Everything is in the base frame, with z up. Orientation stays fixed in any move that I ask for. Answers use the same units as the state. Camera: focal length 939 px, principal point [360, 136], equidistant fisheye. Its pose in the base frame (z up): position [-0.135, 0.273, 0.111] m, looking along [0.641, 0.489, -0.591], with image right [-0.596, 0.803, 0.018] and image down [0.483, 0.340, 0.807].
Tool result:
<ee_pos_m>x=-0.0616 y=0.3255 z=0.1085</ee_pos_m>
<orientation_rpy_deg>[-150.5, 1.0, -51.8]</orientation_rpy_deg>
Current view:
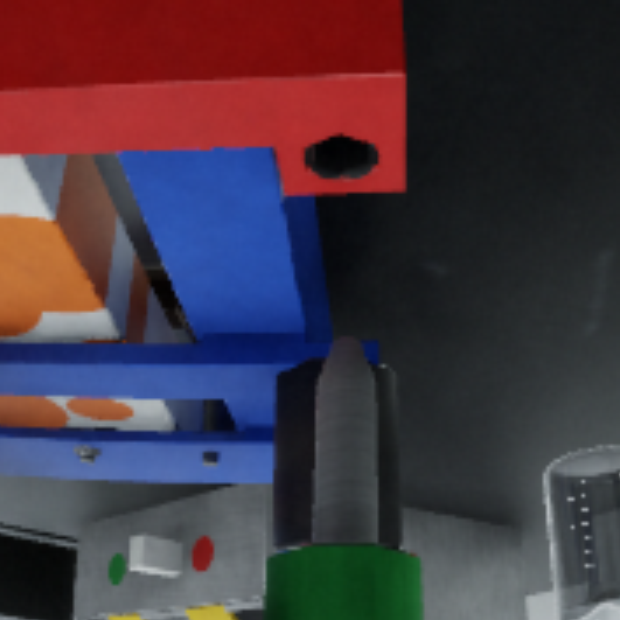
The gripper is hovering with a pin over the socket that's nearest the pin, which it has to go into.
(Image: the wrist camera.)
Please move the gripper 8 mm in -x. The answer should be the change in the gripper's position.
x=-0.0080 y=0.0000 z=0.0000
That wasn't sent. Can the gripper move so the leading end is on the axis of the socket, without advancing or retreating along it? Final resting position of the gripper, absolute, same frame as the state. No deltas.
x=-0.0576 y=0.3278 z=0.1085
